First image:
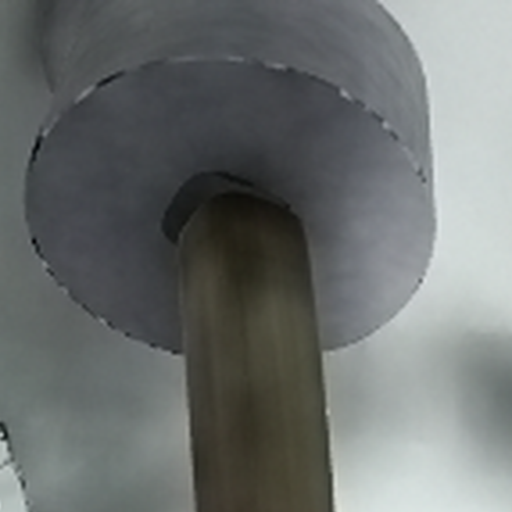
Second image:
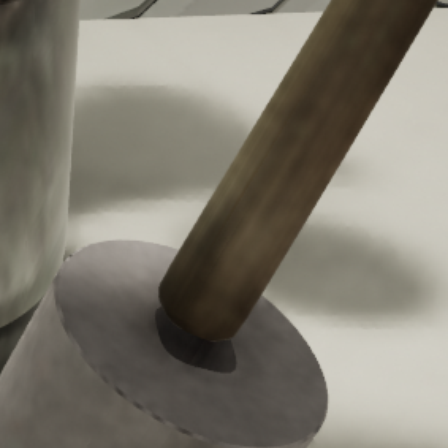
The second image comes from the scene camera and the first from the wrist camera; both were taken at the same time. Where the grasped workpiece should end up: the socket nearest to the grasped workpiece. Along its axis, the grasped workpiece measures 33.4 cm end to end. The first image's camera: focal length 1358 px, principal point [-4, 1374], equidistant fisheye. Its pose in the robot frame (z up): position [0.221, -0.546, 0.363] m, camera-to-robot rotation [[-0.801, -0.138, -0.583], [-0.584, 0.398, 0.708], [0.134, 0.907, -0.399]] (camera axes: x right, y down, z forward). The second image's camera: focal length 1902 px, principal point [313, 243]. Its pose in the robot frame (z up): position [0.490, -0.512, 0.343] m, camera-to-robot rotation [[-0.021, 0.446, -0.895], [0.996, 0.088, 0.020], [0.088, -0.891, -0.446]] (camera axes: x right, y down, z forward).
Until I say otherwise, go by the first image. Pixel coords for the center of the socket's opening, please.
[228, 222]
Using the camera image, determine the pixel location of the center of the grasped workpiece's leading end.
[240, 223]
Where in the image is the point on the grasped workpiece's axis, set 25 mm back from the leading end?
[249, 323]
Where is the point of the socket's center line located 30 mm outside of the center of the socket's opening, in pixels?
[214, 319]
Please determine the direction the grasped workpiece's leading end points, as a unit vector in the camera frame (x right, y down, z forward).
[0.03, -1.00, -0.02]
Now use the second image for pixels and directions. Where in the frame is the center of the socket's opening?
[195, 339]
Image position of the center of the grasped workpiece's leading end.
[190, 321]
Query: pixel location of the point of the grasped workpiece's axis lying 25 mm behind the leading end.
[245, 229]
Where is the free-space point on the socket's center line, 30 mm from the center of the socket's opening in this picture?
[258, 238]
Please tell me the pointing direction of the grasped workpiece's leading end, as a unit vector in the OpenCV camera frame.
[-0.51, 0.82, 0.28]
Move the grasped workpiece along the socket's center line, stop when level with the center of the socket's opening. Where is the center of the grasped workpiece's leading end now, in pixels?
[183, 332]
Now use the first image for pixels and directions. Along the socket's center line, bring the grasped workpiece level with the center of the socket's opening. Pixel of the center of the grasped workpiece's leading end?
[242, 213]
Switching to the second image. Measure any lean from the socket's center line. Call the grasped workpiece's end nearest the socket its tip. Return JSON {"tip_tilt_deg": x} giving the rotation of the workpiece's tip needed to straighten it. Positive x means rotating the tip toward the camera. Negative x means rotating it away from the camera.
{"tip_tilt_deg": -11.4}
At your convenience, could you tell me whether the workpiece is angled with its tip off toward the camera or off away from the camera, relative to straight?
Toward
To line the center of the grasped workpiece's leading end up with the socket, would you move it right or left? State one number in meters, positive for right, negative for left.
+0.0031
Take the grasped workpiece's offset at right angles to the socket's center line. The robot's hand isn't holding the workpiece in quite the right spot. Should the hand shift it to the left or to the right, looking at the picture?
It should shift it to the right.
